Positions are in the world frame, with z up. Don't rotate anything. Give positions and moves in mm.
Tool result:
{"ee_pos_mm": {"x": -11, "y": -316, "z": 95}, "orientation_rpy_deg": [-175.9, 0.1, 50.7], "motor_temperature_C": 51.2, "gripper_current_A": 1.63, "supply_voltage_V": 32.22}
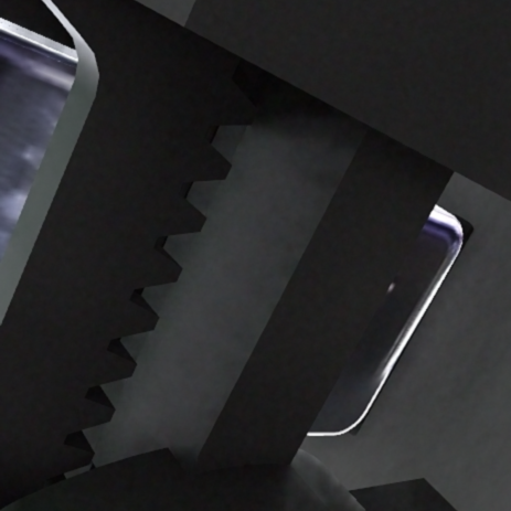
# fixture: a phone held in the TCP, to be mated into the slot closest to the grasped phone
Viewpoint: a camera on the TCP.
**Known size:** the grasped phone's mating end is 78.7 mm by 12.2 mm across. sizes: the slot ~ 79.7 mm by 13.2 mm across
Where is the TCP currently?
{"x": -11, "y": -316, "z": 95}
